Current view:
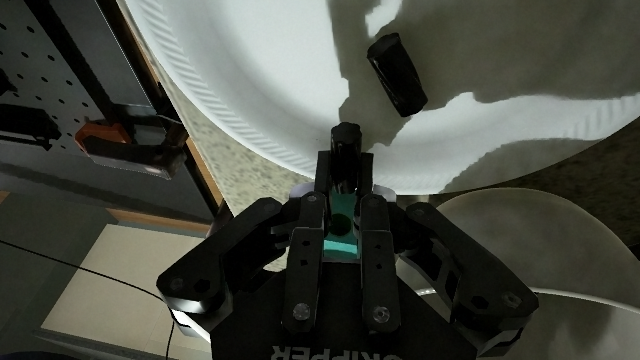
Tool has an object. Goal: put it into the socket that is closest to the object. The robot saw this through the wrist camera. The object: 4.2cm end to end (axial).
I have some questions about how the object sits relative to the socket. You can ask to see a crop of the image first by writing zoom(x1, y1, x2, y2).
zoom(260, 80, 410, 230)
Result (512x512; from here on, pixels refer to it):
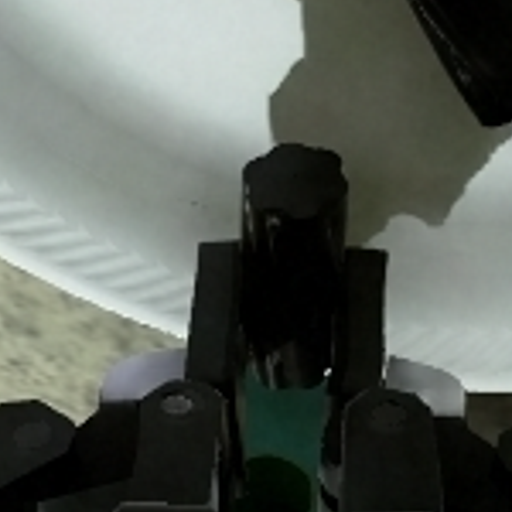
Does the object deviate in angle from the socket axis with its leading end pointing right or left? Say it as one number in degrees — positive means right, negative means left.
-0.7
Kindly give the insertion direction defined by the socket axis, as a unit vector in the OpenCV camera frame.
[0.07, 0.60, 0.79]
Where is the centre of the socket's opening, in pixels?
(269, 492)
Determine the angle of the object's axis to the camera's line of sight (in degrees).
40.0°
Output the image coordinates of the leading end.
(289, 360)
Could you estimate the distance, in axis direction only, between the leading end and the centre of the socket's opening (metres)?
0.0379 m
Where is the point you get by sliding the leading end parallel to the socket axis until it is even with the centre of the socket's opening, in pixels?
(292, 475)
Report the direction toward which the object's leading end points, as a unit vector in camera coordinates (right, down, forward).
[0.06, 0.65, 0.75]
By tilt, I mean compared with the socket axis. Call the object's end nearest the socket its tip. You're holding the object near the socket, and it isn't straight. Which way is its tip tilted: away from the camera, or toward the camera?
toward
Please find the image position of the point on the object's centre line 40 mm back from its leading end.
(288, 183)
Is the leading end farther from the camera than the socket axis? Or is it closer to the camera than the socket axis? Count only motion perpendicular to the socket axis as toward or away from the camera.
farther
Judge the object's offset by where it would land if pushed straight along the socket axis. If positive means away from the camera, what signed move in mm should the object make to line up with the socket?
-3.8 mm
